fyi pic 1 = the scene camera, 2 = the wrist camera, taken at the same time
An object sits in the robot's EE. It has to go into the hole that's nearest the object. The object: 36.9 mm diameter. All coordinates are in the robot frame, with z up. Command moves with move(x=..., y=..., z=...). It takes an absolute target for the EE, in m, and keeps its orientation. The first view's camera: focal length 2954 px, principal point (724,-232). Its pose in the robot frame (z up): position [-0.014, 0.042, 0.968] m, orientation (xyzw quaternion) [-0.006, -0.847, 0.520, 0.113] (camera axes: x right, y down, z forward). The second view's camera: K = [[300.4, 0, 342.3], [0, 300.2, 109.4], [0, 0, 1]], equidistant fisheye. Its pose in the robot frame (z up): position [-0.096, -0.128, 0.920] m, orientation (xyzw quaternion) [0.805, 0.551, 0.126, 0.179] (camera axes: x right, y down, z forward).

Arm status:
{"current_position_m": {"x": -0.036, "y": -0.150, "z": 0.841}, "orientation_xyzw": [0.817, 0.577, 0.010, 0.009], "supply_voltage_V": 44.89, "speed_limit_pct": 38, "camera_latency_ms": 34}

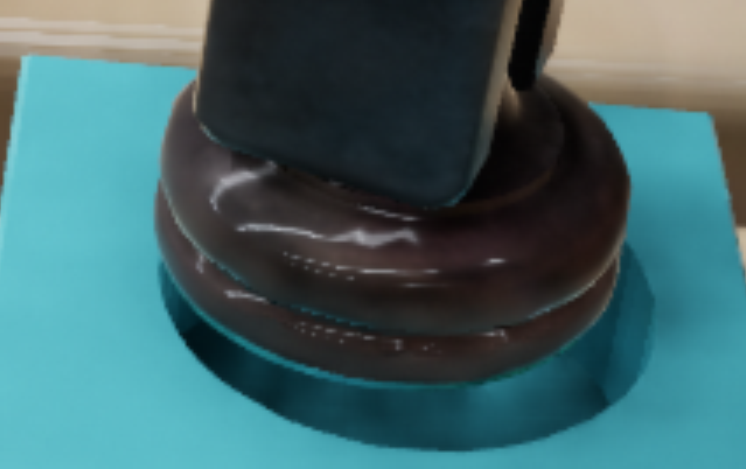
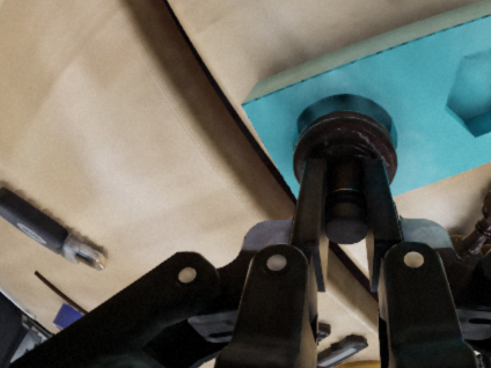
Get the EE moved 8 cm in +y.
move(x=-0.036, y=-0.070, z=0.841)

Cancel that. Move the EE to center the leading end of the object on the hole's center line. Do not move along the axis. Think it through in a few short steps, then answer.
Now at {"x": -0.036, "y": -0.150, "z": 0.841}
Move by {"x": -0.002, "y": 0.001, "z": 0.000}
x: -0.036 - 0.002 = -0.038
y: -0.150 + 0.001 = -0.149
z: 0.841 + 0.000 = 0.841
So: move(x=-0.038, y=-0.149, z=0.841)
